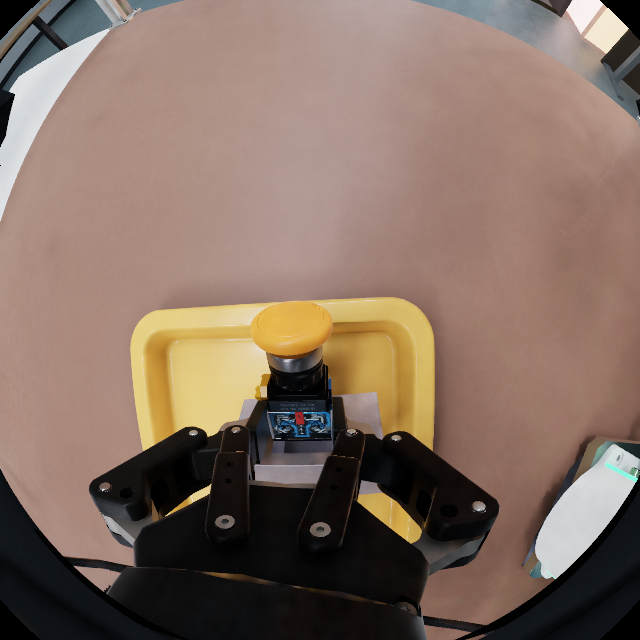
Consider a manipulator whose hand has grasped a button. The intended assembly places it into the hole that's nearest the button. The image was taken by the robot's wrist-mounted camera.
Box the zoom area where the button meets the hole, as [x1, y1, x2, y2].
[140, 300, 370, 530]
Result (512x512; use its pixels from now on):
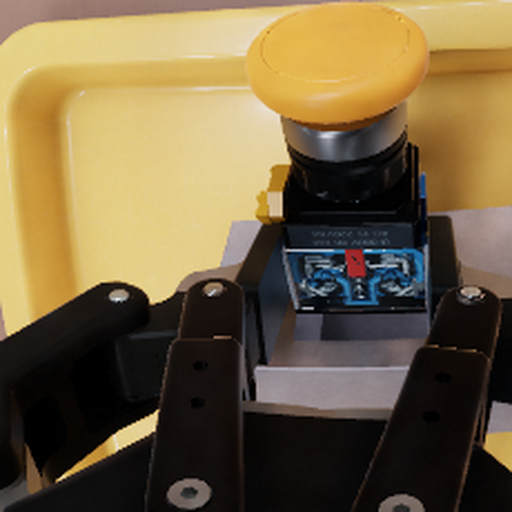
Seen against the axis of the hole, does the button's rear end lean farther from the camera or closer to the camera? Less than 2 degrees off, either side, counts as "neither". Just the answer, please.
neither
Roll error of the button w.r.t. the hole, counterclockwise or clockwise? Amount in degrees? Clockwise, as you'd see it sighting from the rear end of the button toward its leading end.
Counterclockwise, 1 degree
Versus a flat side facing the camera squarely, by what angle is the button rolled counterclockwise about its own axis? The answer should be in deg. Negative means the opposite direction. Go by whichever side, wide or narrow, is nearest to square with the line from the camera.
-9
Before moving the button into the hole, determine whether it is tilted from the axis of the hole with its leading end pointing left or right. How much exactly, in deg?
Left, 4 degrees
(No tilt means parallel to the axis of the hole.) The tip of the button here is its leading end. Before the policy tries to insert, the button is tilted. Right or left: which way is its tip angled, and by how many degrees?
Left, 4 degrees
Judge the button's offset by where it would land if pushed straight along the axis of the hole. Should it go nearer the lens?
Yes
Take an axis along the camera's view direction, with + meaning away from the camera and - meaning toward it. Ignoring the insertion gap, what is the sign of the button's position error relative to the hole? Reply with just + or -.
+
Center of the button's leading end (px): (365, 274)
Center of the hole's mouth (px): (366, 295)
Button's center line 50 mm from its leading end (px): (346, 139)
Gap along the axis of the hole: 3.9 mm
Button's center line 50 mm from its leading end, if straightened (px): (332, 143)
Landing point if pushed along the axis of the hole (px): (367, 282)
